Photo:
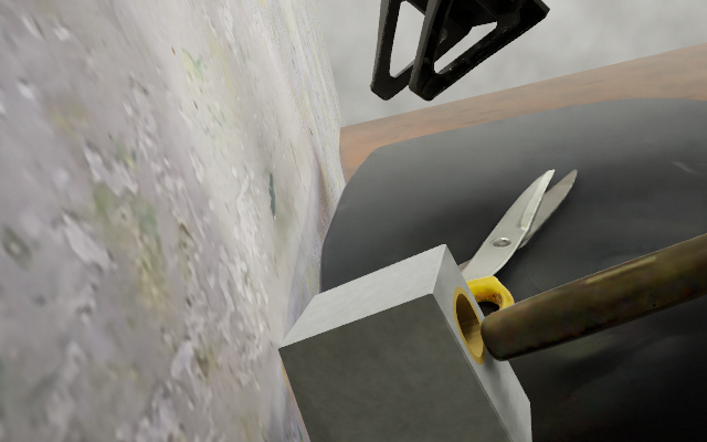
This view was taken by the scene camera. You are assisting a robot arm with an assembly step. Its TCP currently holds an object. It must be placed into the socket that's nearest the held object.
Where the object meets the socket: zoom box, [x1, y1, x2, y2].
[417, 152, 707, 442]
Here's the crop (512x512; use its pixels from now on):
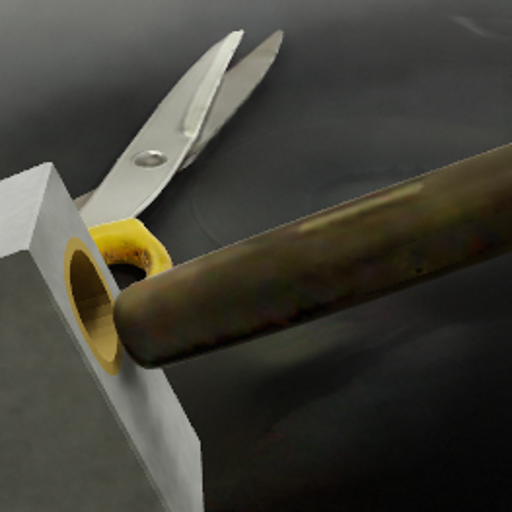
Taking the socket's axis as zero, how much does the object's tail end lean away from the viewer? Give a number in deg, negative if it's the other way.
-3
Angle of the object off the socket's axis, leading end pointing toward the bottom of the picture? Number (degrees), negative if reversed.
2
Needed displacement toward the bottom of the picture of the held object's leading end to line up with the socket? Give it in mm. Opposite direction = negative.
-5.1
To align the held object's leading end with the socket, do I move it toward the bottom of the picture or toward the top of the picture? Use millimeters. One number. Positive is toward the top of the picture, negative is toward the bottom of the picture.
5.1
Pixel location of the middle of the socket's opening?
[94, 303]
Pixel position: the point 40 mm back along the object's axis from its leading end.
[423, 227]
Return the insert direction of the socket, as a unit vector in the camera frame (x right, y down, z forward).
[-0.83, 0.38, 0.40]
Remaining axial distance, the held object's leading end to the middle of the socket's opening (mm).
1.8 mm
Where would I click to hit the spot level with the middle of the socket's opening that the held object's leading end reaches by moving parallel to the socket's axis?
[112, 337]
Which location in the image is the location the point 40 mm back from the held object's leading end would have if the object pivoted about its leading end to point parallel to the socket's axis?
[428, 239]
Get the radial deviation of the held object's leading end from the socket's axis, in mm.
5.9 mm
